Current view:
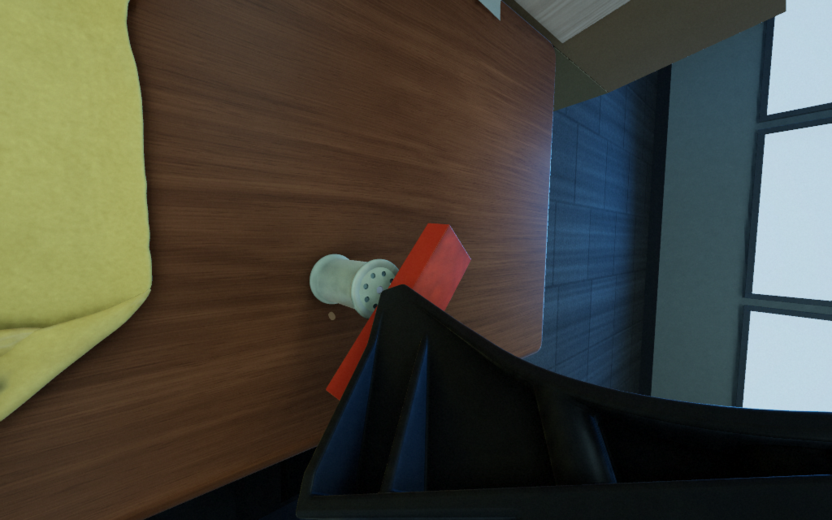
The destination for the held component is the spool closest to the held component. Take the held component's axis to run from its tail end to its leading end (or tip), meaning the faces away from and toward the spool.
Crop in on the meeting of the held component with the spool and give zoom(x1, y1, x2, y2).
zoom(230, 140, 530, 440)
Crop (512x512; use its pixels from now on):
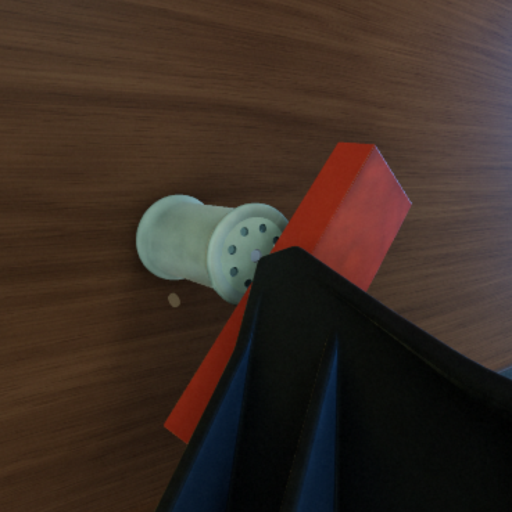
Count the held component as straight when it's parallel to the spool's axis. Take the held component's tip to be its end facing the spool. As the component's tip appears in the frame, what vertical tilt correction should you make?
Tip tilted down
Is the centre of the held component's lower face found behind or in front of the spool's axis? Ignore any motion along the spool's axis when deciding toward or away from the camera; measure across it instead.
Behind
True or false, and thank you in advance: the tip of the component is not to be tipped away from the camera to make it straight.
False
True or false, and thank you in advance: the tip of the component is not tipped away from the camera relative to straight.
True
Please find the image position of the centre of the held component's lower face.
(288, 292)
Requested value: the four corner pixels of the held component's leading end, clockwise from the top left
(338, 140), (377, 198), (233, 459), (161, 425)
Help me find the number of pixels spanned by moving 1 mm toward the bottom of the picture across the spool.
3.6
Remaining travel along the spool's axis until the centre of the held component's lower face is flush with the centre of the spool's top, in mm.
7.0 mm
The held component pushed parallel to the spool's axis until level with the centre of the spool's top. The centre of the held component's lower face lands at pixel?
(273, 288)
